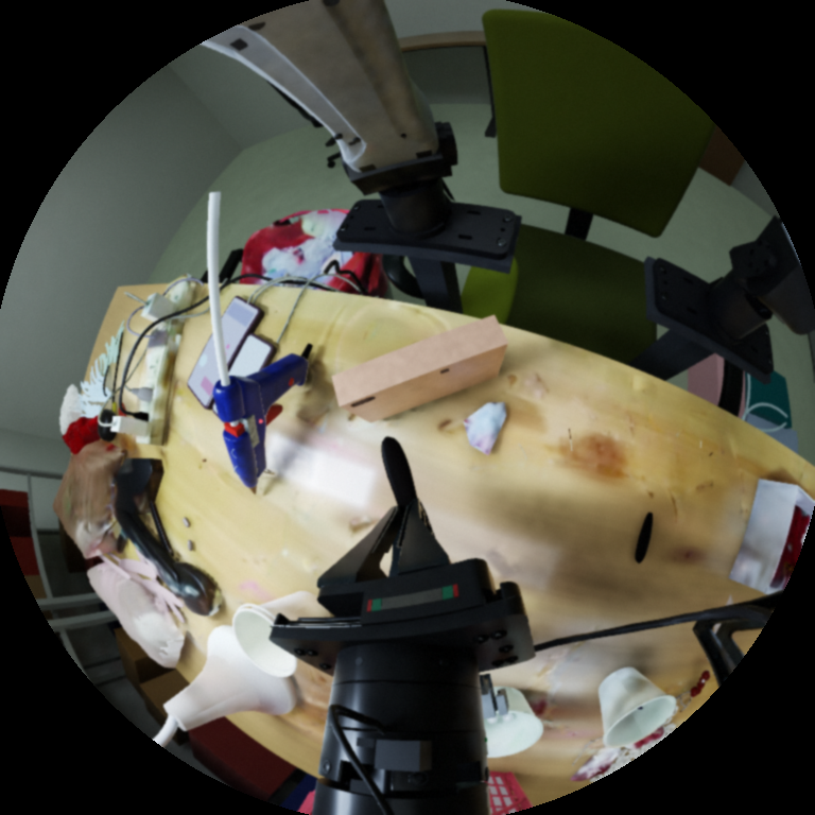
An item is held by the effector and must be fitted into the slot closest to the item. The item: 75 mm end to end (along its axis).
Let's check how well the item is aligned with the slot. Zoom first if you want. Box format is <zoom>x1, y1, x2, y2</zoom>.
<zoom>300, 350, 470, 520</zoom>
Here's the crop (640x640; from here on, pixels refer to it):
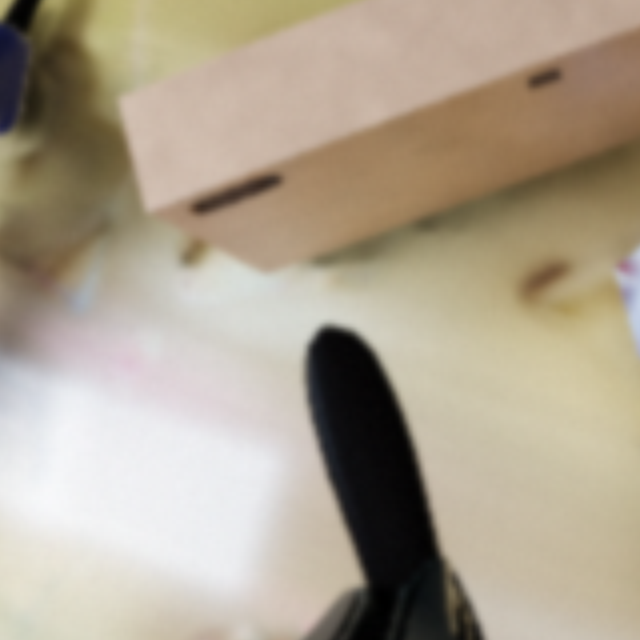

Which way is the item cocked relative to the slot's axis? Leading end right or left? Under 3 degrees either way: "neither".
neither

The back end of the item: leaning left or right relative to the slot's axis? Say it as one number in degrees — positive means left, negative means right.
+1

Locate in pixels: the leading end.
[328, 326]

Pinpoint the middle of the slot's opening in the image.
[235, 194]

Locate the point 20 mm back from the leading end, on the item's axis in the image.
[361, 437]

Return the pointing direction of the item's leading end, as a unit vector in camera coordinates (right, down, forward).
[-0.29, -0.93, 0.22]

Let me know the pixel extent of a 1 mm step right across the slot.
5.6

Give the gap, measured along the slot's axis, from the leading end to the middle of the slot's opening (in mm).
27.8

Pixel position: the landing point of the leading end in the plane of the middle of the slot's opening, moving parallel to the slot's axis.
[283, 180]

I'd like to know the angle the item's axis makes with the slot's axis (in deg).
3
